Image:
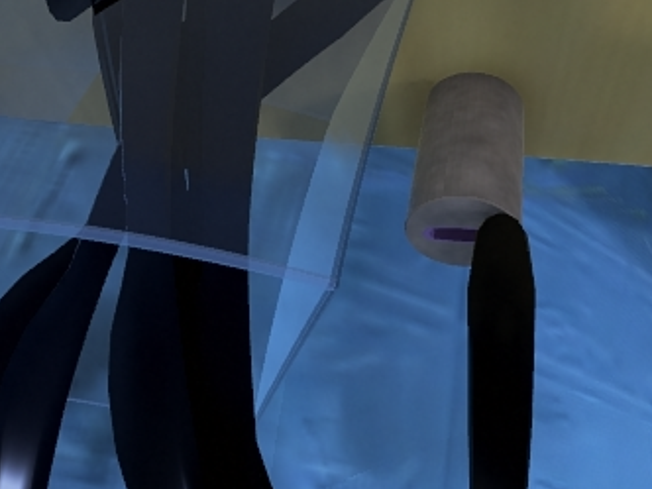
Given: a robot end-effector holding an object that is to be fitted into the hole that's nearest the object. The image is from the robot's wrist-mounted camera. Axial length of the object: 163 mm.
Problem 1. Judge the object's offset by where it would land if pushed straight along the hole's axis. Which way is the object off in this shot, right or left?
It's off to the right.
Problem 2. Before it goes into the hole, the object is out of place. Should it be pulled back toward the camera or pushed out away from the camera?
Pushed out
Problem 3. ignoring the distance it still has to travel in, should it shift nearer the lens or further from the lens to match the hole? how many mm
further from the lens, 9.6 mm
